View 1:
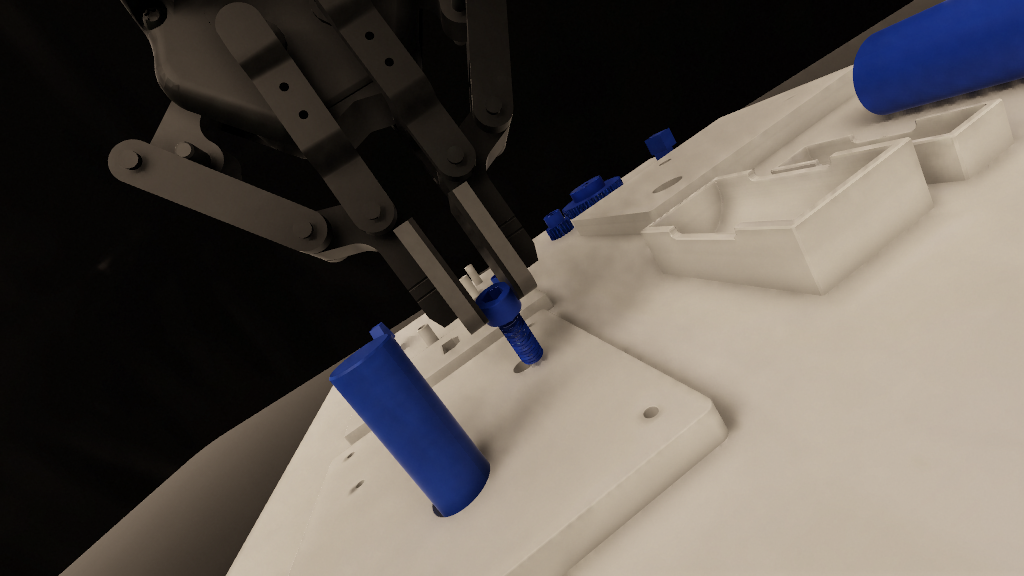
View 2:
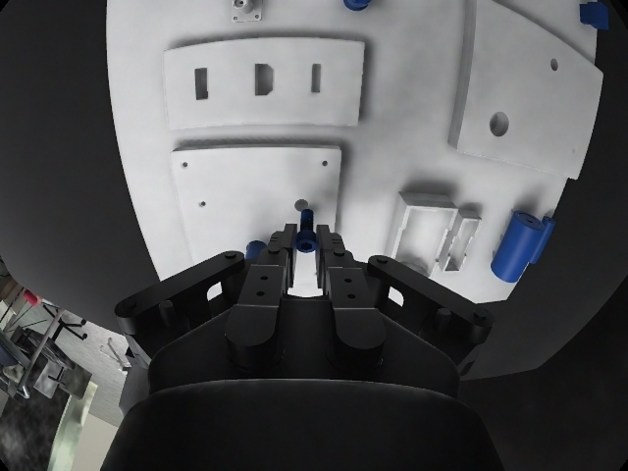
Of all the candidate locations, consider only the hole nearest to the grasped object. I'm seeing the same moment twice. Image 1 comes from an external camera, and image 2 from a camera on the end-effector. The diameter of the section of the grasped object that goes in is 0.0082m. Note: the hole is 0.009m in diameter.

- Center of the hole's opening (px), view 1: (524, 364)
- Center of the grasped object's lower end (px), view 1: (532, 355)
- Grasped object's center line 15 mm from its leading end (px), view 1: (512, 324)
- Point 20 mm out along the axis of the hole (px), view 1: (493, 319)
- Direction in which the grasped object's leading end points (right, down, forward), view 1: [0.47, 0.75, 0.47]
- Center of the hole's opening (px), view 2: (301, 205)
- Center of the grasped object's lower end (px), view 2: (307, 212)
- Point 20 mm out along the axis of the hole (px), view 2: (301, 221)
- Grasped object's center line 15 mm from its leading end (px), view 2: (306, 229)
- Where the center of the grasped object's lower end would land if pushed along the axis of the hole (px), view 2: (307, 211)
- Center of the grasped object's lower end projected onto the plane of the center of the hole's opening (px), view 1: (536, 361)
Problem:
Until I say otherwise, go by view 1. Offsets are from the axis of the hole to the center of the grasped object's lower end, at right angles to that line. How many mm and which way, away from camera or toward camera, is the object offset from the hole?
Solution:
3.8 mm toward the camera.
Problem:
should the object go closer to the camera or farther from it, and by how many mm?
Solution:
farther from the camera, 3.8 mm
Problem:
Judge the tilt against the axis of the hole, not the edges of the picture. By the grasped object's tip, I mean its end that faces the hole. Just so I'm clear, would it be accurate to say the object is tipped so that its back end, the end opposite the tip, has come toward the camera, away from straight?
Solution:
Yes
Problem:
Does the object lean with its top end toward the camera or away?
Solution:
toward
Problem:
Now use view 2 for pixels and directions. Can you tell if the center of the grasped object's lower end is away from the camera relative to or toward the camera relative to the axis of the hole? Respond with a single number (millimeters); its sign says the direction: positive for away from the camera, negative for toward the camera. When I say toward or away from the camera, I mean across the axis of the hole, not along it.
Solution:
+4.1
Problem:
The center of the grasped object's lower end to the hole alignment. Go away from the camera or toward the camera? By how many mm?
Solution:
4.1 mm toward
